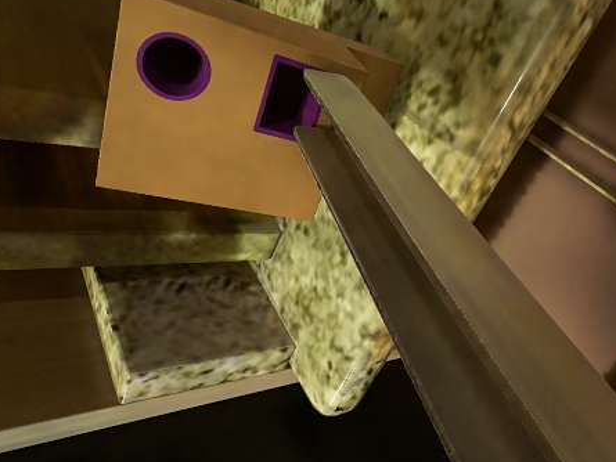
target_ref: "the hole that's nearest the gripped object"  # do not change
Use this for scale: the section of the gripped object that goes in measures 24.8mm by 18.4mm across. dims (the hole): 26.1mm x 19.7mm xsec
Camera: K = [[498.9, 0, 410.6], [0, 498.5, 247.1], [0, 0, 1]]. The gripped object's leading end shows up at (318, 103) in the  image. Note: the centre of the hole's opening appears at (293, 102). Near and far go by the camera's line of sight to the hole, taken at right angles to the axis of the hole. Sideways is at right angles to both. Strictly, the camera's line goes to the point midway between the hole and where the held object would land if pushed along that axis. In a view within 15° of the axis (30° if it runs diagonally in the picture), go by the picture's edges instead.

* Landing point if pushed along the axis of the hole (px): (316, 99)
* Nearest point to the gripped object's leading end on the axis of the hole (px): (295, 106)
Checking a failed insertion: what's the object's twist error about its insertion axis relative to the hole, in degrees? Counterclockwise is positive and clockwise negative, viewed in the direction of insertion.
8°
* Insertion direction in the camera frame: [-0.37, -0.58, 0.73]
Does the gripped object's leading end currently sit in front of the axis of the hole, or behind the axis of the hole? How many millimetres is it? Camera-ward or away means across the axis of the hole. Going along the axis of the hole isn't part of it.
Behind, 3.5 mm
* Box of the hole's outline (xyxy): [258, 61, 328, 139]
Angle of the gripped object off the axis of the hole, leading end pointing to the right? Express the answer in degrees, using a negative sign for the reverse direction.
0
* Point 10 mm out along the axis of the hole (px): (298, 112)
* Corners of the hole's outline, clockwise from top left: (277, 61), (328, 78), (307, 139), (258, 126)
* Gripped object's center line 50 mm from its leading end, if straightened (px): (356, 162)
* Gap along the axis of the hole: 4.1 mm
